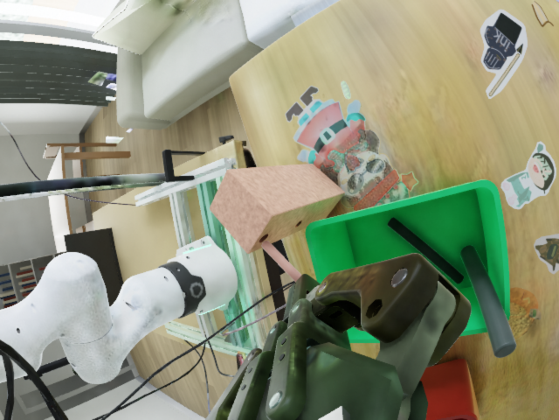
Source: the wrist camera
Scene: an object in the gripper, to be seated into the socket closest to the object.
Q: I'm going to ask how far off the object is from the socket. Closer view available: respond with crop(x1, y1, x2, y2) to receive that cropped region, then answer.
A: crop(190, 200, 290, 300)
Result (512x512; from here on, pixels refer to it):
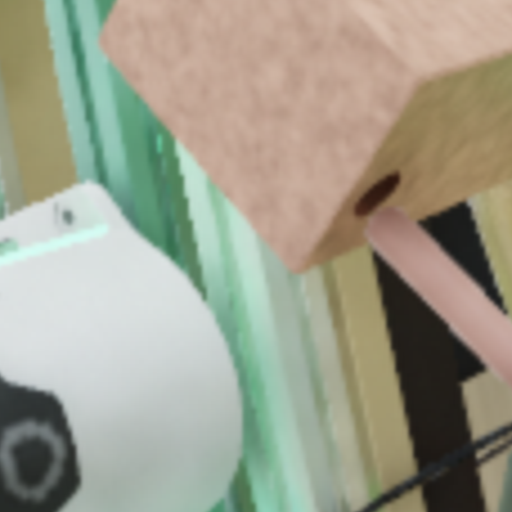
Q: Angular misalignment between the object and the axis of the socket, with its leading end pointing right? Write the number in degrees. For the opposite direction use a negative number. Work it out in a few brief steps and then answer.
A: Leading end at [376, 216]
20 mm back along its center line: [482, 326]
If it were straight, that would be at [481, 328]
The difference has a component of 2.8 px right
At about 8.02 px/mm, that's 2.8 / 8.02 = 0.3 mm
Its tail end leans asin(0.3 / 20) = 1° that way, so its leading end points left
Final answer: -1
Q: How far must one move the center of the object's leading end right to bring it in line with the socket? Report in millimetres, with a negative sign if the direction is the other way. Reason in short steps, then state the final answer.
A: Leading end at [376, 216], socket at [377, 195]
Gap along the axis ≈ 2.6 mm
Pushed straight in, it lands at [363, 202]
Its miss has a component of 14.5 px left
Scale that way ≈ 7.69 px/mm
Offset = 14.5 / 7.69 = 1.9 mm
Final answer: 1.9
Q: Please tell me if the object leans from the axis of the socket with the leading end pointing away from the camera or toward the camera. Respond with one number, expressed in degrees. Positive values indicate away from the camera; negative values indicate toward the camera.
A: 1
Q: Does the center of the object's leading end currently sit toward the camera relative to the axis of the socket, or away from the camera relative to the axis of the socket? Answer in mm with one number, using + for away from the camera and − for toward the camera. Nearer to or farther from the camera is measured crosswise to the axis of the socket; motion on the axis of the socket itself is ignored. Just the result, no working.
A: -1.8
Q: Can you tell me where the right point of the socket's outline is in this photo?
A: [400, 173]
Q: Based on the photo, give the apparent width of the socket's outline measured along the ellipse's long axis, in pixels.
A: 63
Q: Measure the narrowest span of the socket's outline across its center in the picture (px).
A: 19
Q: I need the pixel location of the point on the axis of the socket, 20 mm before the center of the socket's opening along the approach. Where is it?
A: [480, 305]
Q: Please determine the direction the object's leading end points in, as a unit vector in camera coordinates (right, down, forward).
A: [-0.68, -0.65, 0.35]
